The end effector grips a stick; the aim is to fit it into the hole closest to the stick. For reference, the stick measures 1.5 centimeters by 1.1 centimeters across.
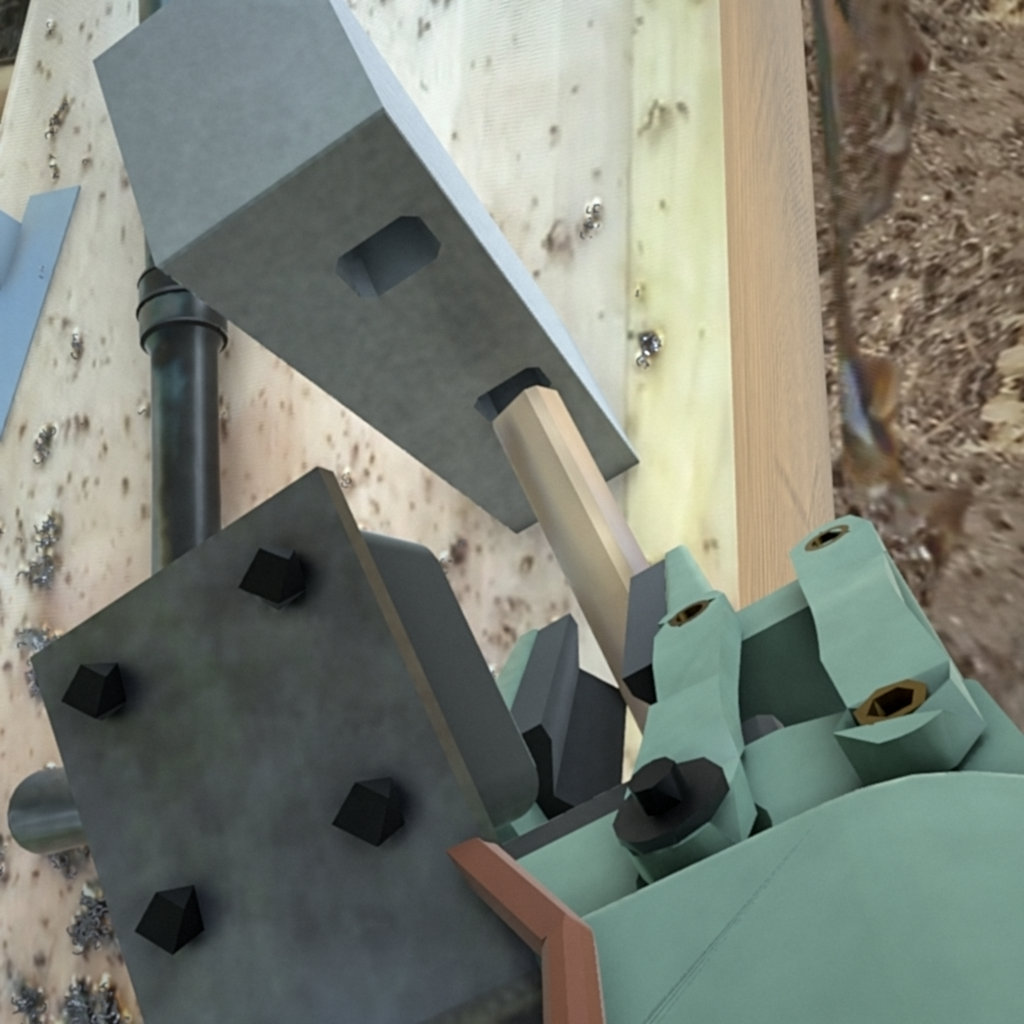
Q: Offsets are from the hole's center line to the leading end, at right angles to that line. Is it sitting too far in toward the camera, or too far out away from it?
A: Too far in toward the camera

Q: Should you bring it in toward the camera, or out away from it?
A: Out away from it

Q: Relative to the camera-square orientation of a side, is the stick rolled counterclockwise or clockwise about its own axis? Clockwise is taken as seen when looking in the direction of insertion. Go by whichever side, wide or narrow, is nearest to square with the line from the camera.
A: Counterclockwise

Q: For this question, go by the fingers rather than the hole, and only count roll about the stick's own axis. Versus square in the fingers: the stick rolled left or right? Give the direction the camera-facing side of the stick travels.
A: Left

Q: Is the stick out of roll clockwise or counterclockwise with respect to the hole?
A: Counterclockwise

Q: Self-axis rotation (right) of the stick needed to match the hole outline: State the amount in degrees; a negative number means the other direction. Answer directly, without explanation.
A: 23
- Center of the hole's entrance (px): (513, 394)
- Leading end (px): (524, 409)
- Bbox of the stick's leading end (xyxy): [487, 384, 562, 433]
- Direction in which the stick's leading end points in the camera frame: [-0.39, -0.82, 0.42]
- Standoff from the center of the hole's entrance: 7.2 mm
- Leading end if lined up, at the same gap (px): (525, 418)
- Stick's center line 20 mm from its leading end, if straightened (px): (560, 481)
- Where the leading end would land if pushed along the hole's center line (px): (512, 385)
